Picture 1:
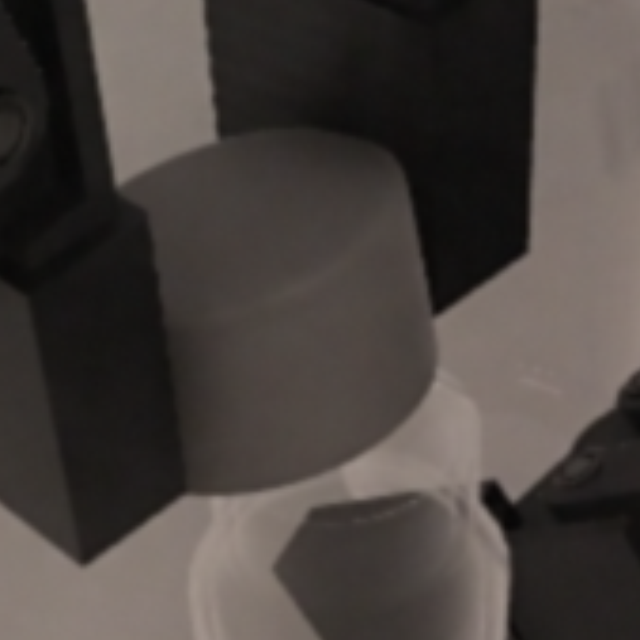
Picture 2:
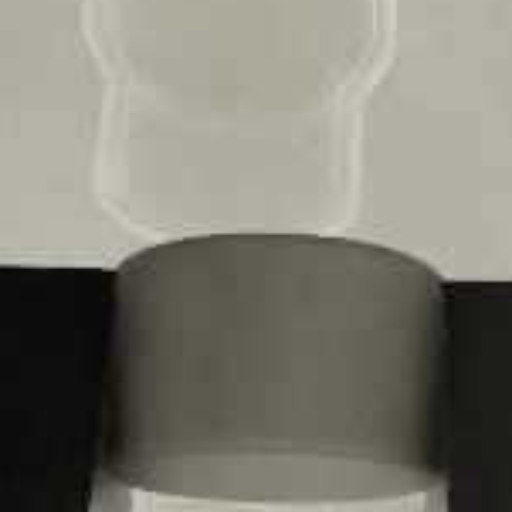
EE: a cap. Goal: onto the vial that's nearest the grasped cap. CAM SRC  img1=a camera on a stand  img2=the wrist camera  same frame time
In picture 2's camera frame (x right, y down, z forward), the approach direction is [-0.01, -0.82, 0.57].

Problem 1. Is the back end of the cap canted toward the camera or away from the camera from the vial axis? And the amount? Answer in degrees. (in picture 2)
away, 12°

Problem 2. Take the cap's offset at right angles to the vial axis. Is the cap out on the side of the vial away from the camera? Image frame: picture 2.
Yes

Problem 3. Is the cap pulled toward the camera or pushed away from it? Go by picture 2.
pushed

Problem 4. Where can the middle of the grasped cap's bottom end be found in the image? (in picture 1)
(266, 396)

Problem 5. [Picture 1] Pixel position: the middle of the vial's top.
(339, 420)

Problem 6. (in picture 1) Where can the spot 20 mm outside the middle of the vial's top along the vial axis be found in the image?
(325, 141)

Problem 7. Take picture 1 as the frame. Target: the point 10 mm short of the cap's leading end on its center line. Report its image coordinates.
(230, 250)

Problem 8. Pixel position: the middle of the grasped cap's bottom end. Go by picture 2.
(280, 278)

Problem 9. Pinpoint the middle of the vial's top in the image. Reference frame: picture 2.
(226, 214)

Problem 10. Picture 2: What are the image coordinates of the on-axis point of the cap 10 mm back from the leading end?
(272, 443)

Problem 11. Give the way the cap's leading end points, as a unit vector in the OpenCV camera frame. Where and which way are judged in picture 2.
[0.01, -0.92, 0.38]

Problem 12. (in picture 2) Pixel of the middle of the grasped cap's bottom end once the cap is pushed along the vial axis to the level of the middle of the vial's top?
(283, 235)

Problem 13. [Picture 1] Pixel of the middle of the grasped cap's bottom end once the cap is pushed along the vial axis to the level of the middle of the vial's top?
(270, 432)
